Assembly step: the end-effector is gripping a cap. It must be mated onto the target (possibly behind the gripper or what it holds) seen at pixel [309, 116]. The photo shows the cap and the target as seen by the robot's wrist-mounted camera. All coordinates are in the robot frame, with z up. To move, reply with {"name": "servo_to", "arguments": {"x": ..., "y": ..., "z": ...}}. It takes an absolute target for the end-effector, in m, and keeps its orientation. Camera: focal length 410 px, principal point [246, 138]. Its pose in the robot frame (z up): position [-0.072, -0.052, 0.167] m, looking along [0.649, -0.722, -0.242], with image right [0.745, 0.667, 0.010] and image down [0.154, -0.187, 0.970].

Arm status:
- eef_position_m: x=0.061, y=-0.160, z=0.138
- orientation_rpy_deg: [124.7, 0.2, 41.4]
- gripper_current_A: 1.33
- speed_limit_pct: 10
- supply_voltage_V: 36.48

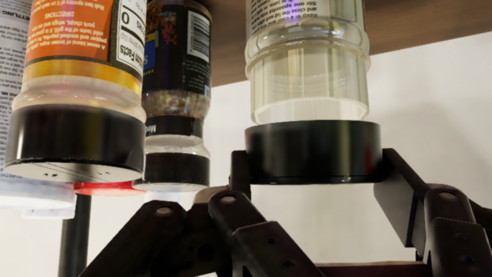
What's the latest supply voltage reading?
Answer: 36.48 V
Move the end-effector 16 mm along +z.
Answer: {"name": "servo_to", "arguments": {"x": 0.061, "y": -0.160, "z": 0.154}}
